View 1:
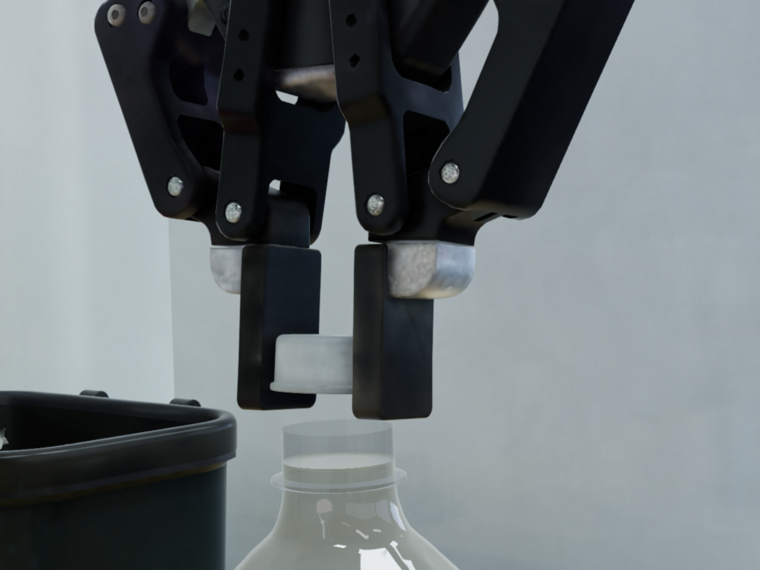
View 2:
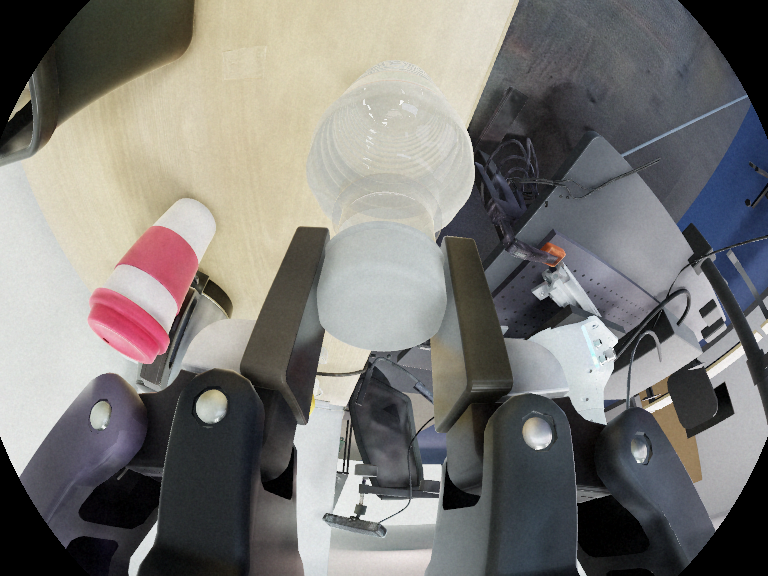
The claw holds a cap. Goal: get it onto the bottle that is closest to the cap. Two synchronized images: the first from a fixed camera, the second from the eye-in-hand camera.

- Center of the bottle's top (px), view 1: (338, 459)
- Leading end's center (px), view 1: (335, 390)
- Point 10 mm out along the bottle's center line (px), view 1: (337, 415)
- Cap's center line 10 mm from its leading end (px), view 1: (336, 345)
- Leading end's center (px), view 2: (382, 275)
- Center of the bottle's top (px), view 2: (386, 232)
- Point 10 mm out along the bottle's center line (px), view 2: (384, 258)
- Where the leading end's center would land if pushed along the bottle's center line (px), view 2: (385, 232)
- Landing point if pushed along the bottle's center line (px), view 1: (337, 459)
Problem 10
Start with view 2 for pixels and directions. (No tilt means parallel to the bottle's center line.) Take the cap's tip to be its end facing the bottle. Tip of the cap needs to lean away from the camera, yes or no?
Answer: No
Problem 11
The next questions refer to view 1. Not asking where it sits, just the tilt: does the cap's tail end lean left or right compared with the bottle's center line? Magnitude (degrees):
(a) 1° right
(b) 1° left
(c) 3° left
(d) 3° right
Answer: d
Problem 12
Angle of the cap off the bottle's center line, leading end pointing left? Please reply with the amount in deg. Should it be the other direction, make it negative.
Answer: 3
